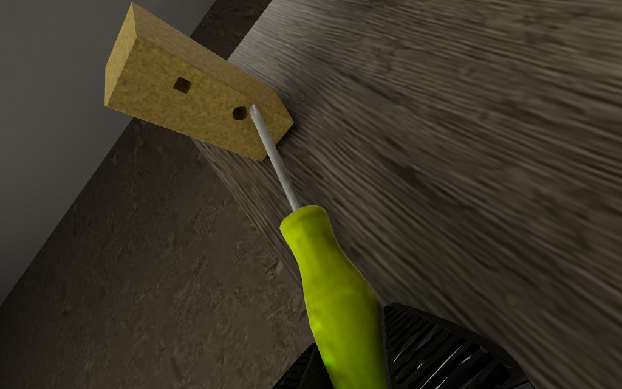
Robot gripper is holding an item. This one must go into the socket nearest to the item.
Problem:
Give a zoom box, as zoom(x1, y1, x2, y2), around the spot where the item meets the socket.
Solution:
zoom(200, 50, 300, 150)
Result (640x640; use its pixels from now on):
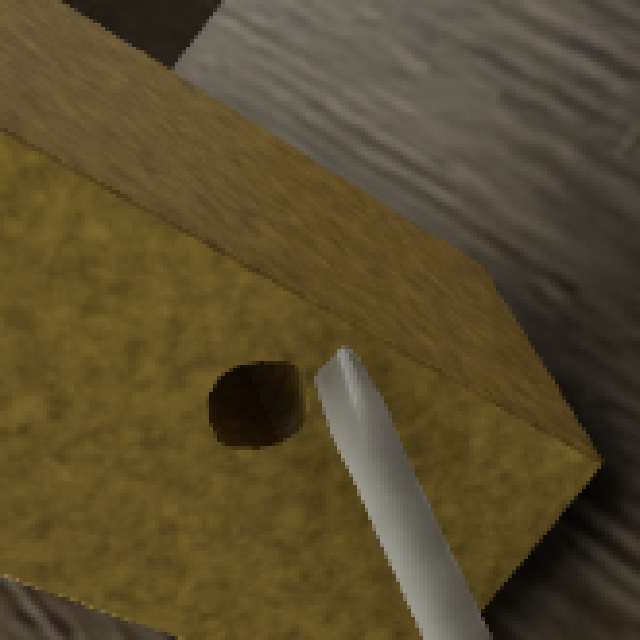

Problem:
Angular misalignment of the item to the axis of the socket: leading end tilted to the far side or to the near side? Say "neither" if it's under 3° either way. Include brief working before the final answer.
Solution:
If it were straight, the item would be seen about 36° from end-on
It's seen about 42° from end-on
Its back end leans 42 - 36 = 6° to the far side, so its leading end points to the near side
So: near side

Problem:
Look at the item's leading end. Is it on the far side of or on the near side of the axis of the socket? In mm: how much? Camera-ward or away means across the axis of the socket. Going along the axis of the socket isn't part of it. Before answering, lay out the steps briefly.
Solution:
Leading end at (332, 363), socket at (259, 405)
Gap along the axis ≈ 3.9 mm
Pushed straight in, it lands at (320, 338)
Its miss has a component of 36.9 px to the near side
Scale that way ≈ 9.48 px/mm
Offset = 36.9 / 9.48 = 3.9 mm
So: 3.9 mm to the near side
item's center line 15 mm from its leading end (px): (384, 477)
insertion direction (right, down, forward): [-0.40, -0.74, 0.54]
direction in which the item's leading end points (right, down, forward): [-0.40, -0.80, 0.45]
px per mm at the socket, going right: 10.9
